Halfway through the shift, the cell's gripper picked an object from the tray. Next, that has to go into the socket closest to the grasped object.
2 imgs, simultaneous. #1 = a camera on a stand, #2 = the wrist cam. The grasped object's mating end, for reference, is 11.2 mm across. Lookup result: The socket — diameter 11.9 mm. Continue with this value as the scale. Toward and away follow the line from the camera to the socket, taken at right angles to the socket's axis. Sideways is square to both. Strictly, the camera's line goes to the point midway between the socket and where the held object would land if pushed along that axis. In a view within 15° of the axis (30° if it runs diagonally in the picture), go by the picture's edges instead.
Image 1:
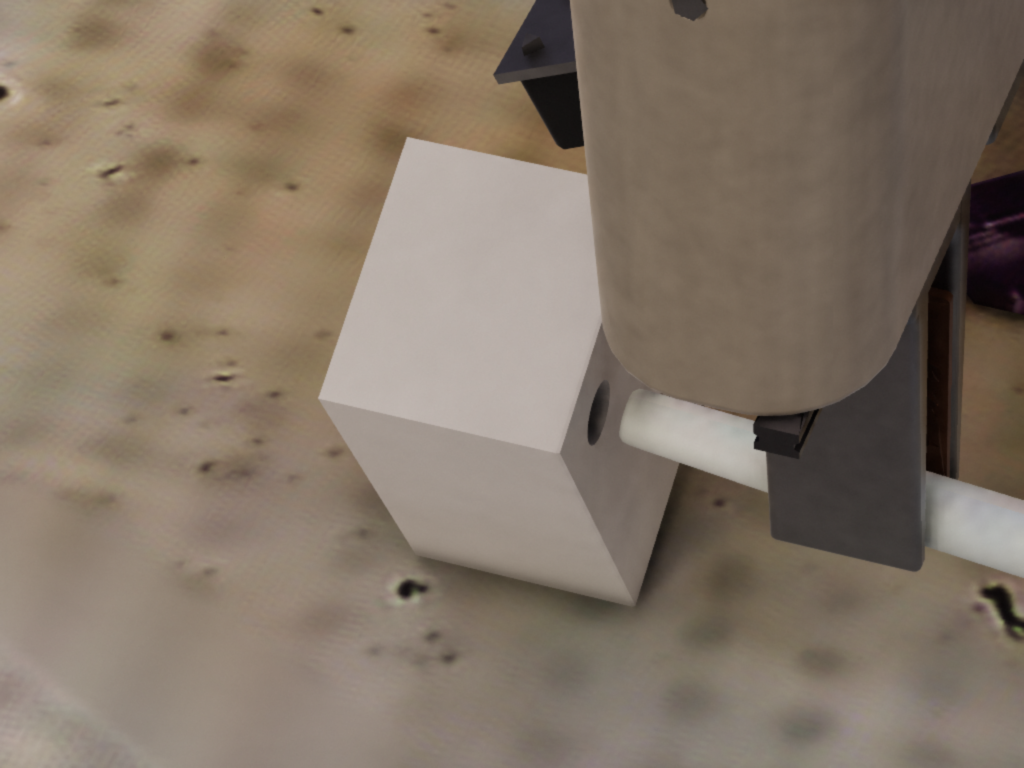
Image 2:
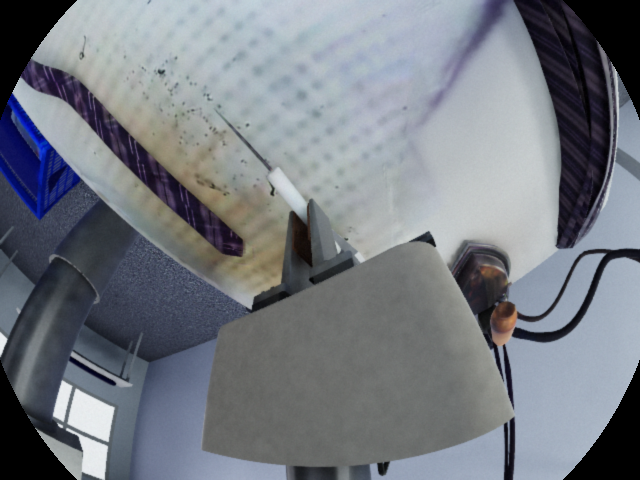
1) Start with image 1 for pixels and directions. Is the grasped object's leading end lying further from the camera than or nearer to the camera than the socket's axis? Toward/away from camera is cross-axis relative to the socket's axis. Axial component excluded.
nearer

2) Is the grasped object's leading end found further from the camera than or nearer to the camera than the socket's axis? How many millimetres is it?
nearer, 1.3 mm

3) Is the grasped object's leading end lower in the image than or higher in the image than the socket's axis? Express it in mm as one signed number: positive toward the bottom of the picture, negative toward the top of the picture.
-0.9

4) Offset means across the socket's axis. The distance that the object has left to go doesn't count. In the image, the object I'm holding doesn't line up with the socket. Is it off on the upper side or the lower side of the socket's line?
upper

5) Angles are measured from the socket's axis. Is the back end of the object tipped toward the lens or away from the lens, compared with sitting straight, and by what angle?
Away from the lens, 5°

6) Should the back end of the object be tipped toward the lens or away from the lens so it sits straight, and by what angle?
Toward the lens, 5°

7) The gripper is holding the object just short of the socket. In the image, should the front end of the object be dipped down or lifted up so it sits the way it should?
down

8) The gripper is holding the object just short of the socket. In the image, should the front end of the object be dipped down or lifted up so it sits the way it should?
down
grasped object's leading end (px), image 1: [625, 413]
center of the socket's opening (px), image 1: [598, 412]
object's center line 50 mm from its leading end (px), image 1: [898, 497]
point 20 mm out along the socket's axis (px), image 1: [706, 437]
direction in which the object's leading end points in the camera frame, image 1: [-0.94, -0.29, 0.19]
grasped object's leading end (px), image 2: [336, 252]
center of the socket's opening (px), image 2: [339, 254]
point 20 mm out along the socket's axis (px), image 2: [328, 241]
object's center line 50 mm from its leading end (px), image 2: [305, 213]
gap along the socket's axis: 5.2 mm
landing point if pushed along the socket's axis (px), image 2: [339, 255]
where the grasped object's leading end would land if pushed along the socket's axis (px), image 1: [598, 407]
